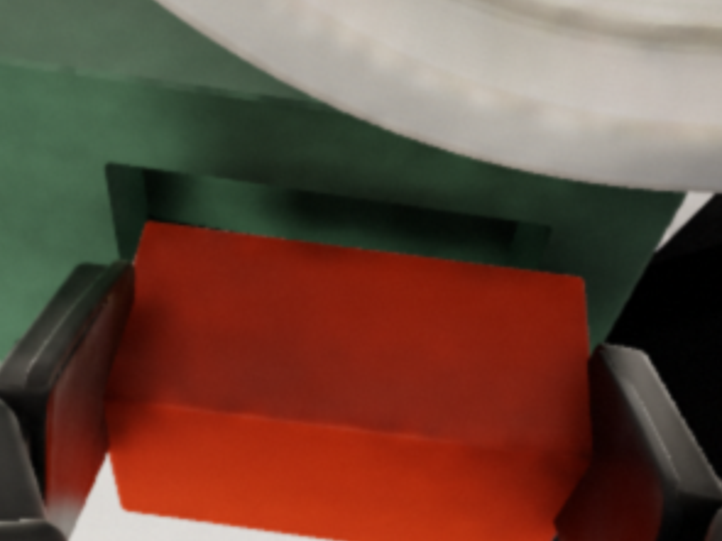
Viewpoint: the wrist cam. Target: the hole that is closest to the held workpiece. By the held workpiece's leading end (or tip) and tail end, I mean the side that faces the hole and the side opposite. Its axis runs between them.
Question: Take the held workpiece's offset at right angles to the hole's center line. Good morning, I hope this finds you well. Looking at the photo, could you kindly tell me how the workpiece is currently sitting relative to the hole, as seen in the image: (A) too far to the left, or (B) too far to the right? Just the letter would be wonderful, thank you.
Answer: B
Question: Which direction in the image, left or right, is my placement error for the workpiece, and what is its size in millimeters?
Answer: Right, 5.8 mm
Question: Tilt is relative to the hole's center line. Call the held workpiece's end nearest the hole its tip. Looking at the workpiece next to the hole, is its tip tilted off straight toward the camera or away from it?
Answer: Its tip is tilted off away from the camera.
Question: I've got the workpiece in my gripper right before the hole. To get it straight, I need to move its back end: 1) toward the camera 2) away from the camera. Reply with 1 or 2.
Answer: 2
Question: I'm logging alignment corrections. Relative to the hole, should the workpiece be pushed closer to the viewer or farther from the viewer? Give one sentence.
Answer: It should be pushed farther from the viewer.
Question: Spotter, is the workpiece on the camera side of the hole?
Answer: Yes
